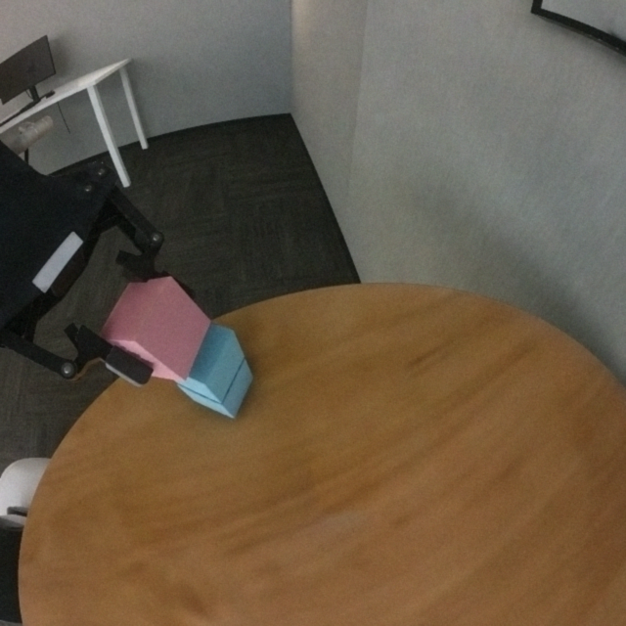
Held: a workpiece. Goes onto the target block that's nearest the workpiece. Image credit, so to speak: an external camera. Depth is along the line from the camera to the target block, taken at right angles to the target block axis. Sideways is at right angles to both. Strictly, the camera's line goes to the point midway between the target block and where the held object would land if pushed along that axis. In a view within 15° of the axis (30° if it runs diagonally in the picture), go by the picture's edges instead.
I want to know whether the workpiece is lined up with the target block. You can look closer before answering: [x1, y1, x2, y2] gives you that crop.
[90, 270, 260, 440]
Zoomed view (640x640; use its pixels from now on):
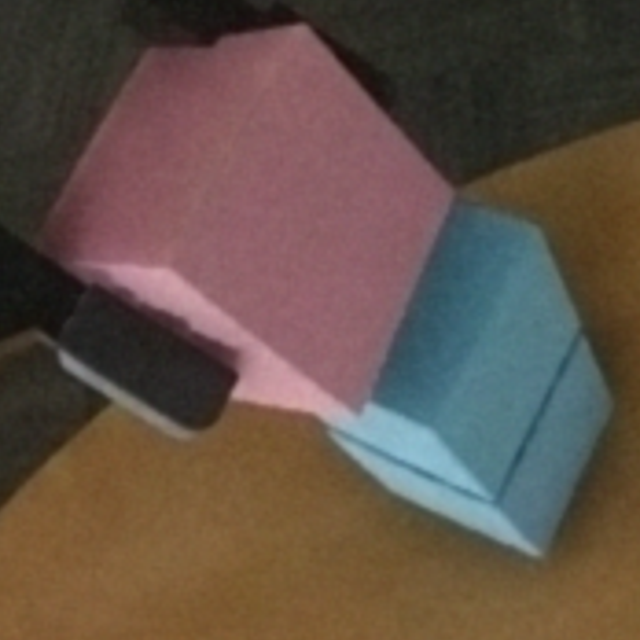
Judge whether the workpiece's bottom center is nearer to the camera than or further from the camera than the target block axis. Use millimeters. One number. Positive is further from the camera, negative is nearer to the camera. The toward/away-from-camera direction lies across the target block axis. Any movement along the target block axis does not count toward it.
-0.5
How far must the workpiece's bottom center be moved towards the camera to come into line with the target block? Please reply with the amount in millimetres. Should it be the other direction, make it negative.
-0.5
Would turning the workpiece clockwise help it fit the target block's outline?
Yes.
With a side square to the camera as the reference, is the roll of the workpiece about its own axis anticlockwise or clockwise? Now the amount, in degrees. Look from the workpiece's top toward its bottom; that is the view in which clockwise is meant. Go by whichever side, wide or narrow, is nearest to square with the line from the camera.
23.6° anticlockwise
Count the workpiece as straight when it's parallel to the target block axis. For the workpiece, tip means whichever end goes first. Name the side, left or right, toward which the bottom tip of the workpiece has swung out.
right
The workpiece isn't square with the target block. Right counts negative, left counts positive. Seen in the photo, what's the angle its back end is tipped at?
9.3°
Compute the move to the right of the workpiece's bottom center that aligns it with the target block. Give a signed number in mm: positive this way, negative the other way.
7.4
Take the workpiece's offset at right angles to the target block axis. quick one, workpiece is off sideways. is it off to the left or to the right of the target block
to the left
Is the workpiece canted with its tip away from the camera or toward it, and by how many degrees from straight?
Tip toward the camera, 18.0°
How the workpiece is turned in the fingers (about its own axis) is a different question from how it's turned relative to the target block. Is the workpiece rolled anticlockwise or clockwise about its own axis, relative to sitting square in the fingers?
anticlockwise
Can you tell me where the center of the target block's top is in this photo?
(386, 283)
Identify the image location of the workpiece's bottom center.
(322, 295)
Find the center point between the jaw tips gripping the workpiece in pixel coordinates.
(263, 249)
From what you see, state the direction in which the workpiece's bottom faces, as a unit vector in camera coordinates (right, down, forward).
[0.31, 0.59, 0.74]
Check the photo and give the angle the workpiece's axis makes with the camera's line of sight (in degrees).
53.6
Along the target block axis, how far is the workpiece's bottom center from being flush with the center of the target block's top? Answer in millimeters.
7.2 mm
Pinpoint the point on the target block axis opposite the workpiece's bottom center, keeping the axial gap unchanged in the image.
(367, 256)
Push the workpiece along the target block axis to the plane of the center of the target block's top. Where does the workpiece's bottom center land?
(343, 321)
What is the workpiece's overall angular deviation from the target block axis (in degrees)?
20.2
